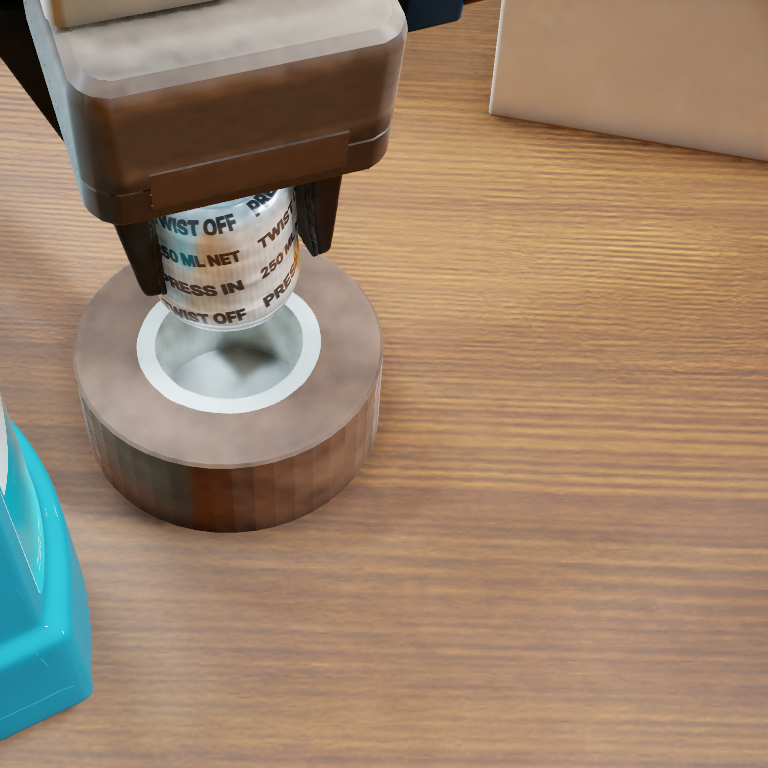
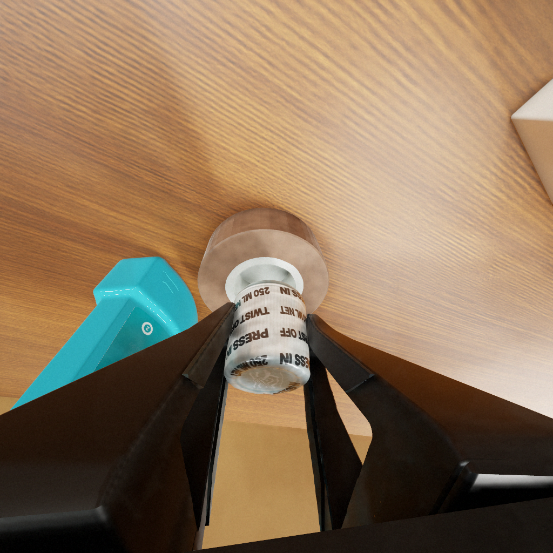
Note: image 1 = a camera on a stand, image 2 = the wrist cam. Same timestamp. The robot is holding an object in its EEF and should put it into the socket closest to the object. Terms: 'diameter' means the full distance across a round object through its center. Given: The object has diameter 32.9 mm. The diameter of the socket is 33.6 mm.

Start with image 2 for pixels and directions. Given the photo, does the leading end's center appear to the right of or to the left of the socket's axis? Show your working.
Leading end at [269, 301], socket at [264, 289]
Gap along the axis ≈ 14.9 mm
Pushed straight in, it lands at [268, 281]
Its miss has a component of 4.2 px to the right
Scale that way ≈ 1.87 px/mm
Offset = 4.2 / 1.87 = 2.2 mm
Answer: Right
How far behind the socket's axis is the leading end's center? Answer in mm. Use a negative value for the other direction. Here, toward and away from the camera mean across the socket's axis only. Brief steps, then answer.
Image 2: leading end at [269, 301], socket at [264, 289]
Image 1: leading end at [227, 277], socket at [229, 340]
Let g be the gap along the axis, d the offset away from image 2's camera, and s the offset to the right in image 2
s ≈ 2.2 mm
In image 2 it looks 6.0 mm out along the axis: 0.66 g + 0.75 d - 0.01 s = 6.0
In image 1 it looks 14.0 mm out along the axis: 0.66 g - 0.72 d + 0.24 s = 14.0
Solving: g = 14.9 mm, d = -5.1 mm
Answer: -5.1
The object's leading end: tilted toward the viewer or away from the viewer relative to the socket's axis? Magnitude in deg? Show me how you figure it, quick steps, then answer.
If it were straight, the object would be seen about 45° from end-on
It's seen about 51° from end-on
Its rear end leans 51 - 45 = 6° away from the viewer, so its leading end points toward the viewer
Answer: Toward, 6°
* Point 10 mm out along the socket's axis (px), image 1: [227, 311]
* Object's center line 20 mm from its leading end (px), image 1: [220, 219]
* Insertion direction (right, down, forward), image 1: [-0.05, 0.63, 0.78]
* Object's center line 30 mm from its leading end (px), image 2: [267, 363]
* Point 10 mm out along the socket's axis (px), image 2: [265, 302]
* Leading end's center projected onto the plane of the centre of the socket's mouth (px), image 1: [230, 322]
